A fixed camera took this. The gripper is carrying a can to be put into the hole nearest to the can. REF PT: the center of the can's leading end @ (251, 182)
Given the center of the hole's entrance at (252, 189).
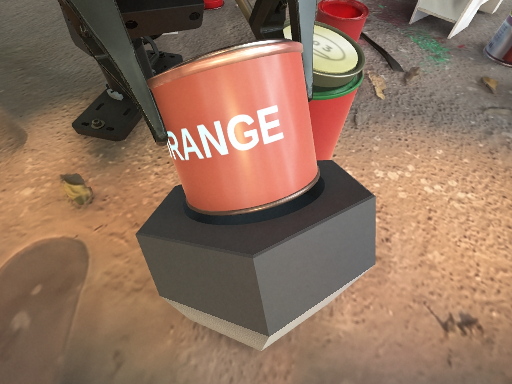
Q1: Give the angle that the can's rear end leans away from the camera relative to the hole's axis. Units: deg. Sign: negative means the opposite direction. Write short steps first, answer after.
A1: If it were straight, the can would be seen about 71° from end-on
It's seen about 70° from end-on
Its rear end leans 71 - 70 = 1° closer to the camera, so its leading end points farther from the camera
Answer: -1
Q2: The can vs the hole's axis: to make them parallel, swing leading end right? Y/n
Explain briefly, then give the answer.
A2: Leading end at (251, 182)
50 mm back along its center line: (230, 96)
If it were straight, that would be at (235, 94)
The difference has a component of 4.9 px left
At about 1.89 px/mm, that's 4.9 / 1.89 = 2.6 mm
Its rear end leans asin(2.6 / 50) = 3° that way, so its leading end points right
Answer: No
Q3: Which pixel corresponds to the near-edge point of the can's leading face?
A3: (257, 212)
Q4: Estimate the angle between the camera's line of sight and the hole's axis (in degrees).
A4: 69
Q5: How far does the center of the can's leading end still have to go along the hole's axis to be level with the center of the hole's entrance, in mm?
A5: 4.3 mm
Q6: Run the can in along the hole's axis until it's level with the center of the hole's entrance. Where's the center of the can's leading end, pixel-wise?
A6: (253, 189)
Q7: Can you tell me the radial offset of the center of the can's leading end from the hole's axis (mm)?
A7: 0.5
